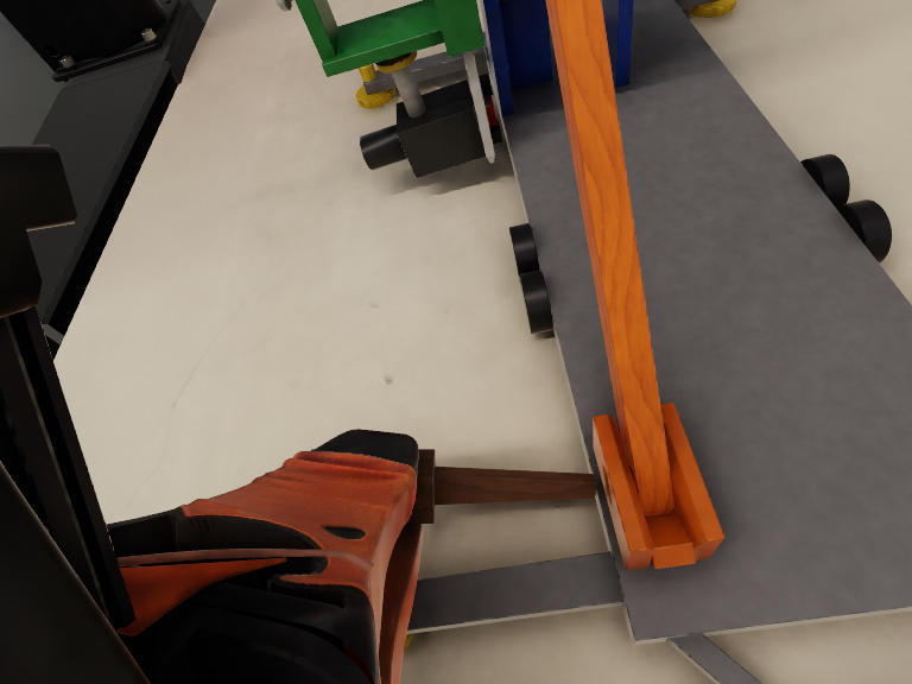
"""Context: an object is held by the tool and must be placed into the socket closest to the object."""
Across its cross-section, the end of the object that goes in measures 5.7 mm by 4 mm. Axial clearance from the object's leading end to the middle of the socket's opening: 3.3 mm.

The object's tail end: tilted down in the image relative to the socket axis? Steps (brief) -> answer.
Leading end at (594, 485)
30 mm back along its center line: (474, 485)
If it were straight, that would be at (477, 507)
The difference has a component of 21.1 px up in the image
At about 4.11 px/mm, that's 21.1 / 4.11 = 5.1 mm
Its tail end leans asin(5.1 / 30) = 10° that way, so its leading end points down in the image
Answer: no

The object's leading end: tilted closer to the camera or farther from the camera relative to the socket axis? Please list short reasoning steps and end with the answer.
If it were straight, the object would be seen about 86° from end-on
It's seen about 77° from end-on
Its tail end leans 86 - 77 = 9° closer to the camera, so its leading end points farther from the camera
Answer: farther

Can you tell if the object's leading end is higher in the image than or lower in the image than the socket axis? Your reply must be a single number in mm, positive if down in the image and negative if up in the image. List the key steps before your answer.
Leading end at (594, 485), socket at (607, 484)
Gap along the axis ≈ 3.3 mm
Pushed straight in, it lands at (607, 483)
Its miss has a component of 1.2 px up in the image
Scale that way ≈ 4.22 px/mm
Offset = 1.2 / 4.22 = 0.3 mm
Answer: -0.3

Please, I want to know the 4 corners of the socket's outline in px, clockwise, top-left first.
(602, 464), (606, 474), (612, 505), (608, 494)

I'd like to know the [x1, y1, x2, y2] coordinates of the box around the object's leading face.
[591, 472, 597, 499]

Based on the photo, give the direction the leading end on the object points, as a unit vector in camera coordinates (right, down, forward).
[1.00, 0.00, -0.02]
